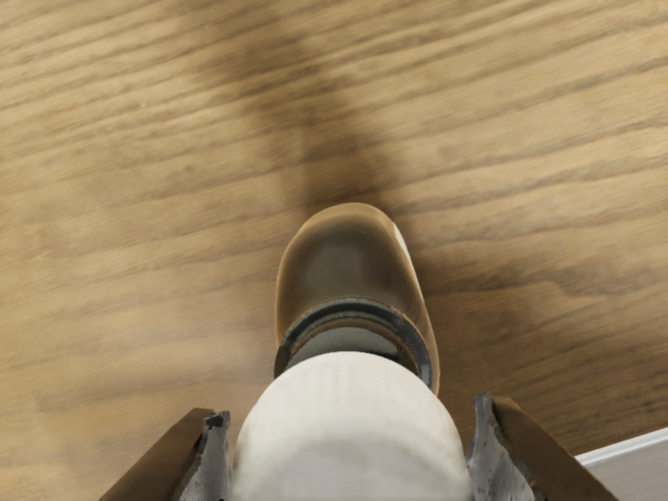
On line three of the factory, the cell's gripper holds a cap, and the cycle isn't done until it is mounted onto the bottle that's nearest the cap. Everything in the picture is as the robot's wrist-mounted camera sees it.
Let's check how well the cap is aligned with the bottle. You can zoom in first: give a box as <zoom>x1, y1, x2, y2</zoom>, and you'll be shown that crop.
<zoom>210, 191, 520, 501</zoom>
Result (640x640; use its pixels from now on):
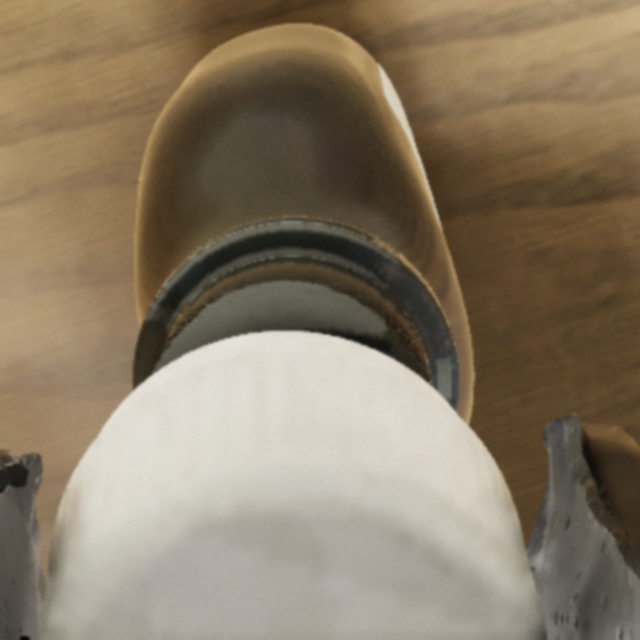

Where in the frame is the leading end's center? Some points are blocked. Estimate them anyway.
[283, 526]

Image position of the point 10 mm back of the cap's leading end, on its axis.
[288, 602]

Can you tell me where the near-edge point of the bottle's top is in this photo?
[305, 293]

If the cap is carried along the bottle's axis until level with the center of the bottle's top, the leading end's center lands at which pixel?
[293, 447]

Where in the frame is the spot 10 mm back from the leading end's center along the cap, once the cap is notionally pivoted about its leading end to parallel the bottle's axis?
[276, 590]

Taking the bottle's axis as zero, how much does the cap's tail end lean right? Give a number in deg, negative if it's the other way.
5

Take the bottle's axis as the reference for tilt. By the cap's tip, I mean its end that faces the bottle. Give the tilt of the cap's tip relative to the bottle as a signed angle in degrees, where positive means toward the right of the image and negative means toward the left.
-5°

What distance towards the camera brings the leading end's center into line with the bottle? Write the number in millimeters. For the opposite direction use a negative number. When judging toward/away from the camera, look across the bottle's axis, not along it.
0.4

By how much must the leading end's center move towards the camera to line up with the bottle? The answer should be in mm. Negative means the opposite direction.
0.4

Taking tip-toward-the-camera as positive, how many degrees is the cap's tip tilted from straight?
4 degrees

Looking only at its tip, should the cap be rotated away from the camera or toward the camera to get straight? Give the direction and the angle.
Away from the camera, 4°
